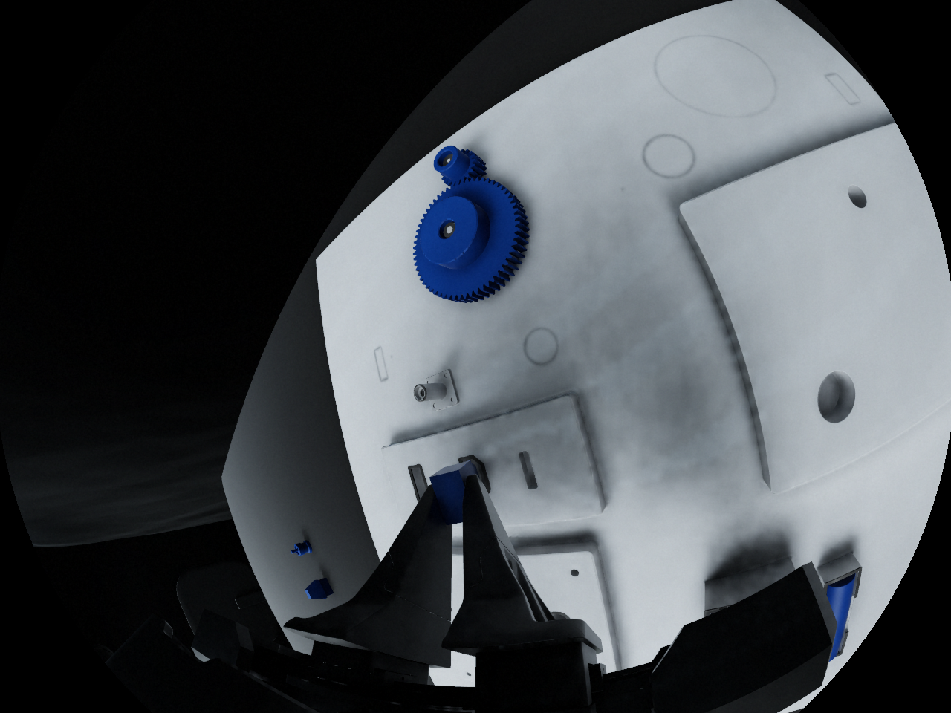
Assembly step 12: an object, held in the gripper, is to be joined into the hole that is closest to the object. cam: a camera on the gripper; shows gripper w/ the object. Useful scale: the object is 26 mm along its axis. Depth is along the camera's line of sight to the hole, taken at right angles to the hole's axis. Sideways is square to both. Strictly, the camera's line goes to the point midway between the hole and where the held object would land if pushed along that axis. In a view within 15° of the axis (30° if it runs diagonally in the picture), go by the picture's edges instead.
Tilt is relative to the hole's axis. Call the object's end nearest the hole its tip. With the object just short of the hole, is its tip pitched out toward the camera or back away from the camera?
Back away from the camera
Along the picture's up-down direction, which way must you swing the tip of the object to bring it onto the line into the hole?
Downward
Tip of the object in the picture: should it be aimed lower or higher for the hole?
lower
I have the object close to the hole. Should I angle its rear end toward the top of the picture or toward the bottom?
Top
